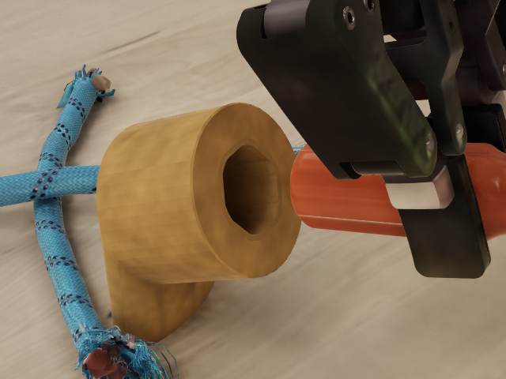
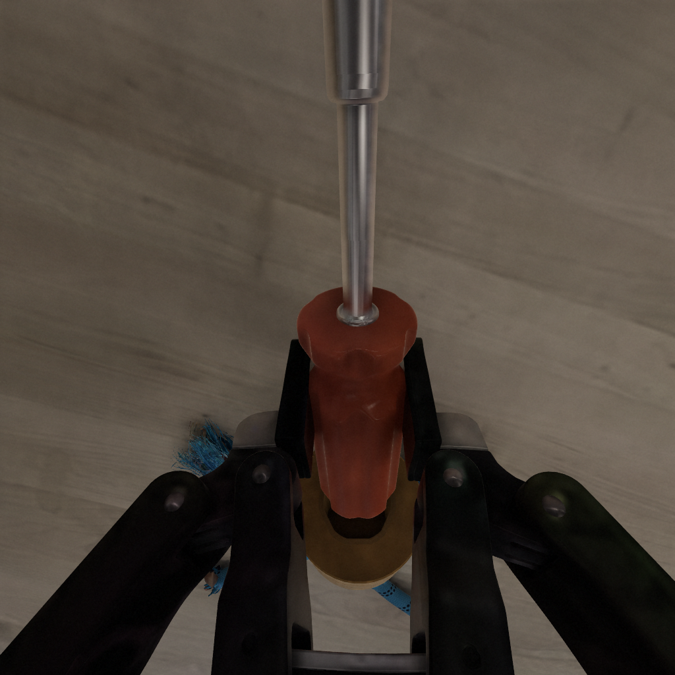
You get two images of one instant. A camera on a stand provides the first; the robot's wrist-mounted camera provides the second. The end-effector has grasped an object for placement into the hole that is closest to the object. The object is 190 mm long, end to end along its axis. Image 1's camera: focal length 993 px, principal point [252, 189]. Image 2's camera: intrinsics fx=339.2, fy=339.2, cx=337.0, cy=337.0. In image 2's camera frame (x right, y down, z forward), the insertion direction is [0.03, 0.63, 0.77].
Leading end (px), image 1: [307, 182]
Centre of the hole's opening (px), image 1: [251, 189]
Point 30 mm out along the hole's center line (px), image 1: [323, 179]
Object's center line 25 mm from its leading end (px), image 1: [376, 186]
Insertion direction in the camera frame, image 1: [-0.77, 0.11, 0.63]
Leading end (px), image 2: [357, 485]
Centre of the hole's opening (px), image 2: [357, 501]
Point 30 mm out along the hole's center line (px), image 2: [357, 481]
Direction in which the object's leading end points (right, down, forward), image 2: [0.04, 0.77, 0.63]
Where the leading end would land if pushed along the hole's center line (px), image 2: [357, 501]
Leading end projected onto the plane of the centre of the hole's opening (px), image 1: [251, 190]

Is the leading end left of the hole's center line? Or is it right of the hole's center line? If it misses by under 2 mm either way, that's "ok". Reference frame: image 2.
ok

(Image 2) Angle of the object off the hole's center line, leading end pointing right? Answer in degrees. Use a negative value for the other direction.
0

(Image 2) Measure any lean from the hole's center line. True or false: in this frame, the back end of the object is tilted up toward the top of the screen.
True

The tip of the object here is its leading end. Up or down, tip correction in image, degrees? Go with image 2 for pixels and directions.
Up 11°
